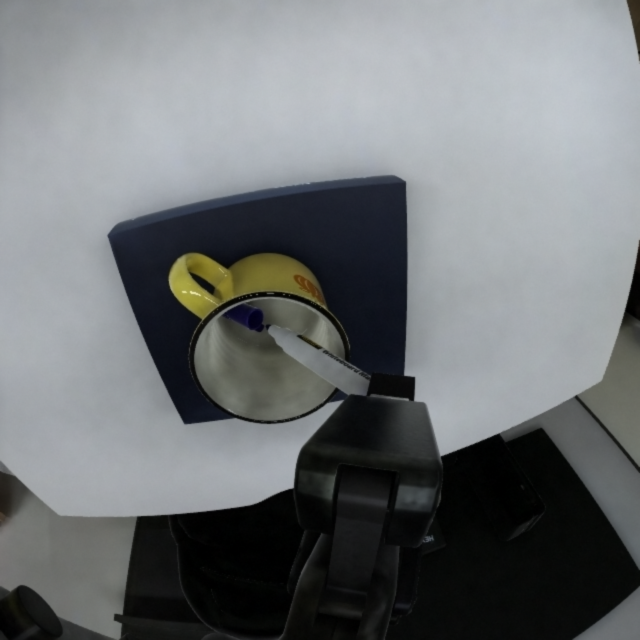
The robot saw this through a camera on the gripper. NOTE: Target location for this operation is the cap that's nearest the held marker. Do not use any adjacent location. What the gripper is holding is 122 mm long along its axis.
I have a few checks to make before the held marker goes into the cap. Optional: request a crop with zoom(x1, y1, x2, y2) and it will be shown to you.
zoom(220, 280, 320, 380)
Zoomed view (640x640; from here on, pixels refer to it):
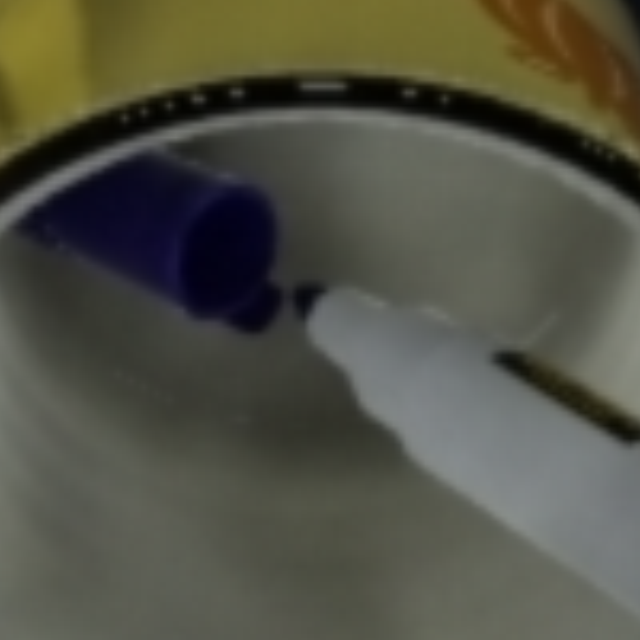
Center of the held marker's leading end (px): x=295, y=291
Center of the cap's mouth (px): x=226, y=252
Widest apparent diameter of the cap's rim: 121 px
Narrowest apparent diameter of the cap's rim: 84 px
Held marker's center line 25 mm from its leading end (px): x=436, y=384
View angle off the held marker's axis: 42.2 deg
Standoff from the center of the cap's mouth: 7 mm
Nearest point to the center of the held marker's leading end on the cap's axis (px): x=271, y=272
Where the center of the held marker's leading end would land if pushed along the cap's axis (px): x=250, y=271
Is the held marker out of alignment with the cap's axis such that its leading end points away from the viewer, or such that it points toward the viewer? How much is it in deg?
5.7 deg away
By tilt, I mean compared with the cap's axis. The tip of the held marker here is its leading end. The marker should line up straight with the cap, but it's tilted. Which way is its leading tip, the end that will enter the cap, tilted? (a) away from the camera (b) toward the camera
a
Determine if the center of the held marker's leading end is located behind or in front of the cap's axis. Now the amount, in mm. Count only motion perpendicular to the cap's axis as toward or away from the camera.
5 mm behind
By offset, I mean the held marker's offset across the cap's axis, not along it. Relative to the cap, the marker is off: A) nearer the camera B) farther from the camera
B
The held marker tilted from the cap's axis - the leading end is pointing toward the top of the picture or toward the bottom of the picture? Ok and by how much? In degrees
6.3 deg up
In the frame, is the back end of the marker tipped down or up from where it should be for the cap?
down
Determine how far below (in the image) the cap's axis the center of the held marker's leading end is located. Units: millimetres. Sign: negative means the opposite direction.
1
